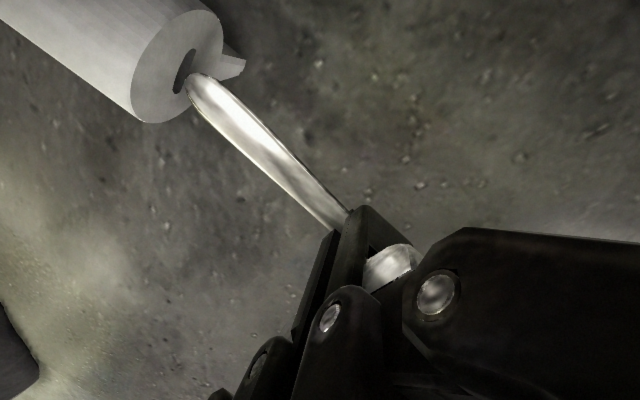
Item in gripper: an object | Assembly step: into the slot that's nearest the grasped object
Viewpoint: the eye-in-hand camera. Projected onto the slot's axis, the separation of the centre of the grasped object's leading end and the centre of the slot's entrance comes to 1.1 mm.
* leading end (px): (188,78)
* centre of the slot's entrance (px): (182,72)
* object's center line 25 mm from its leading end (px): (254,140)
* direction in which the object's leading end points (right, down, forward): [-0.73, -0.67, -0.11]
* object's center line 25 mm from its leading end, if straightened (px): (260,134)
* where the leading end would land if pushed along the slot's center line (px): (184,76)

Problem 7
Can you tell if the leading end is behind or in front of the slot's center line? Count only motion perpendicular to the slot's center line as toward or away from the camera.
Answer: behind

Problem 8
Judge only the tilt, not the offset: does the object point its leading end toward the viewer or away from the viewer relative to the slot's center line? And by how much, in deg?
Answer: away, 2°

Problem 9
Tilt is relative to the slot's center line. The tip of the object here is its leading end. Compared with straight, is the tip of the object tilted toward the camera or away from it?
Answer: The tip is tilted 2° away from the camera.

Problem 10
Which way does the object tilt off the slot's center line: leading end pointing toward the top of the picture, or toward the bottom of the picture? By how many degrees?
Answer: up, 5°

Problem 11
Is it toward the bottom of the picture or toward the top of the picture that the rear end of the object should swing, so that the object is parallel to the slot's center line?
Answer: up
